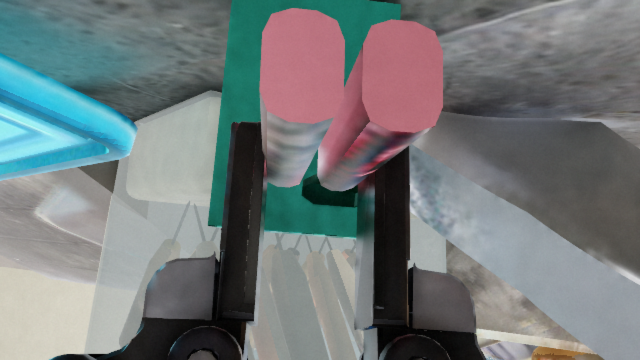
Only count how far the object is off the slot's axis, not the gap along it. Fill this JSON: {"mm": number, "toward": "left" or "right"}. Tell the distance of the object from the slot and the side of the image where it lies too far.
{"mm": 10, "toward": "left"}
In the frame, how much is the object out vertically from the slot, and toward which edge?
4 mm, toward the top edge
